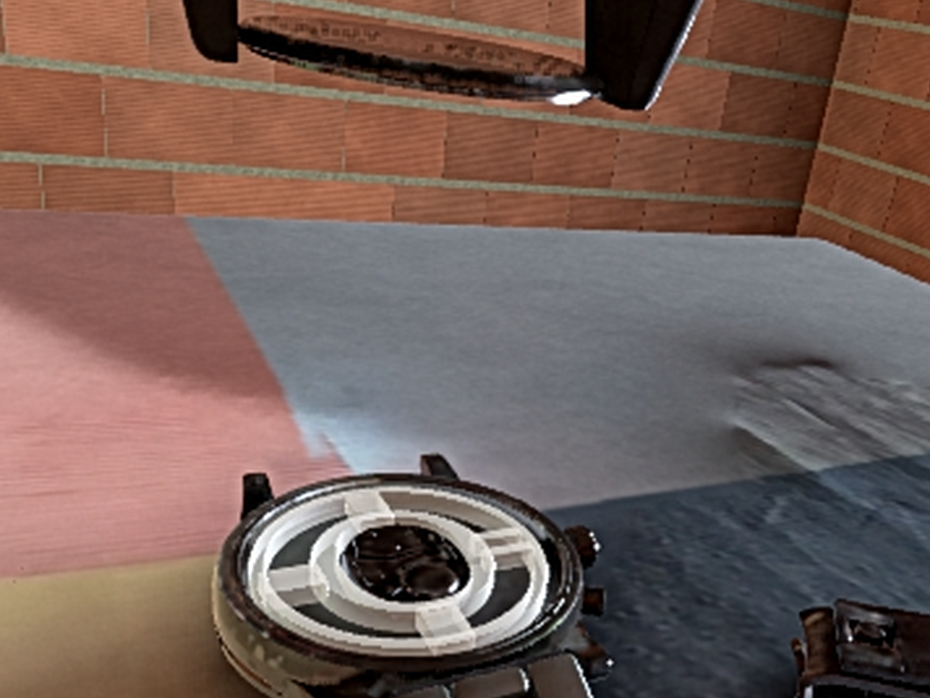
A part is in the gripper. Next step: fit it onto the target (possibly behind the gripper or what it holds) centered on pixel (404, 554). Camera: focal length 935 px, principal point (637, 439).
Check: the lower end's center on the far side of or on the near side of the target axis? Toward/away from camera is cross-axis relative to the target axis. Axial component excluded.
Far side
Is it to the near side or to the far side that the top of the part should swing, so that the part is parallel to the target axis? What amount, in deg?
1.0° to the far side
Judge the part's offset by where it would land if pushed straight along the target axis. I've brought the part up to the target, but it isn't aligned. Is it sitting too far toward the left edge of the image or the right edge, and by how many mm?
The left edge, 1.5 mm
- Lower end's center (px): (426, 68)
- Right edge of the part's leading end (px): (601, 94)
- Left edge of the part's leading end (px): (235, 40)
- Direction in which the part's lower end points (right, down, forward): [-0.16, 0.89, 0.43]
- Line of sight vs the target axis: 57.0°
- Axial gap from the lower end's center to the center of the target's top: 56.0 mm
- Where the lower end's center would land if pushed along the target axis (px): (395, 512)
